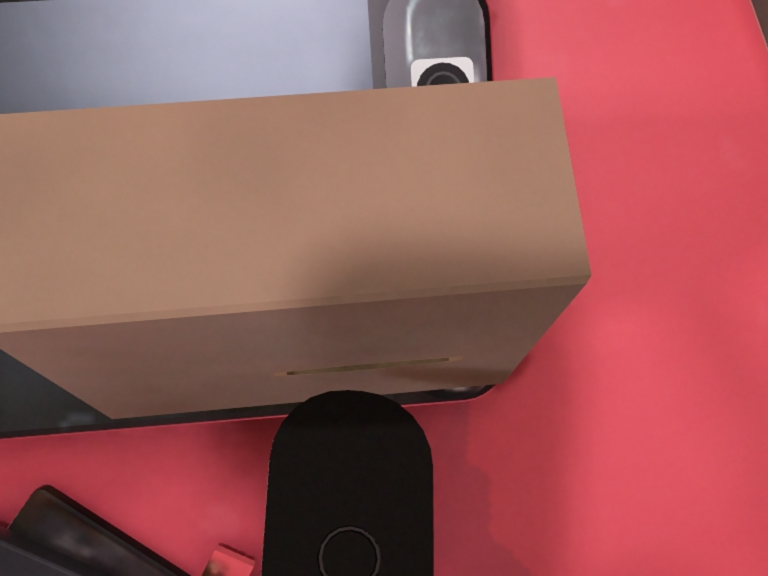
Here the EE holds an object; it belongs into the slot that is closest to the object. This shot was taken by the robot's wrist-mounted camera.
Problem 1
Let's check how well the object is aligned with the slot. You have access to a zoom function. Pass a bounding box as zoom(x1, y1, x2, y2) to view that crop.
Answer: zoom(170, 226, 520, 576)
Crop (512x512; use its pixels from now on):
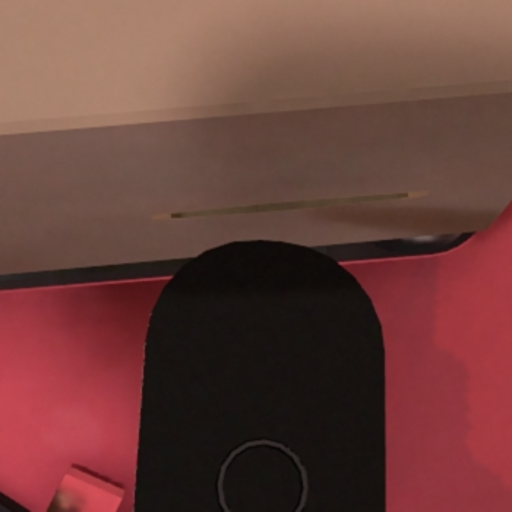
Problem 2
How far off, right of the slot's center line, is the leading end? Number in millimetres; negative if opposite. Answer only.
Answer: -1.9
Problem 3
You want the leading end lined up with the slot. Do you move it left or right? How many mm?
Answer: Right, 1.9 mm
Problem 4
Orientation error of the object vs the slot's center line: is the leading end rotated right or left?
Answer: Right
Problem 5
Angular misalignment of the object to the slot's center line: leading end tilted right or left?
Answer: Right
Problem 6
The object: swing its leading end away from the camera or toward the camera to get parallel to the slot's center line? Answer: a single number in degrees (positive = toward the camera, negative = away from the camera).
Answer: 6
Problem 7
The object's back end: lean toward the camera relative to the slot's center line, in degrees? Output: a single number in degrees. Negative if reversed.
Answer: 6
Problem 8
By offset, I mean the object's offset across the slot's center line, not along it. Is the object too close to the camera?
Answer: Yes.
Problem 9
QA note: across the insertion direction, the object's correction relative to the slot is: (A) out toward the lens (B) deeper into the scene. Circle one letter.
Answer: B
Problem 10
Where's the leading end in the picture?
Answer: [269, 242]
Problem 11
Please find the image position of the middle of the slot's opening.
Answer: [290, 205]
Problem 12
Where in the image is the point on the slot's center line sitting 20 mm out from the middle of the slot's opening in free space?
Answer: [316, 468]
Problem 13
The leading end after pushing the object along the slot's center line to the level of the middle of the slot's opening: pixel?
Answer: [265, 197]
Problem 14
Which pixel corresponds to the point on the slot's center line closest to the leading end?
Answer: [295, 249]
